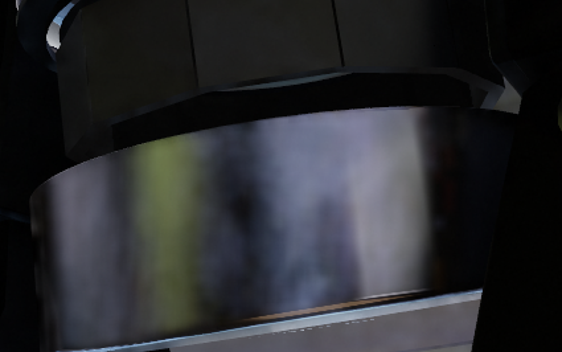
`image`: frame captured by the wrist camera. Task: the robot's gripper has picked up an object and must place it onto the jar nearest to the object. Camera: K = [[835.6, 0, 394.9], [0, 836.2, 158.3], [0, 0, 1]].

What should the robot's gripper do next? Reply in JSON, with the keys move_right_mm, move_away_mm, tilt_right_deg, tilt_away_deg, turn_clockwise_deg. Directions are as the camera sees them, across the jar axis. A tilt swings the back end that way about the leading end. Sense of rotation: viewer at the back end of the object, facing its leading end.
{"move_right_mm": 0.1, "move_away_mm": 0.0, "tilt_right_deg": 1, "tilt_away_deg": 1, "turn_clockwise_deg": 0}
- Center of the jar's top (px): x=294, y=134
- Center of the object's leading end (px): x=299, y=178
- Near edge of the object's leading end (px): x=289, y=114
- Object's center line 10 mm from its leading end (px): x=314, y=292
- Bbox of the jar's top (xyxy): [71, 66, 500, 181]
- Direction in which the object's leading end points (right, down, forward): [-0.15, -0.97, 0.19]
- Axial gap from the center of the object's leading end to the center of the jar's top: 3.9 mm
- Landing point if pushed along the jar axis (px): x=292, y=135
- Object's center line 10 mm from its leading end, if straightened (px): x=316, y=292
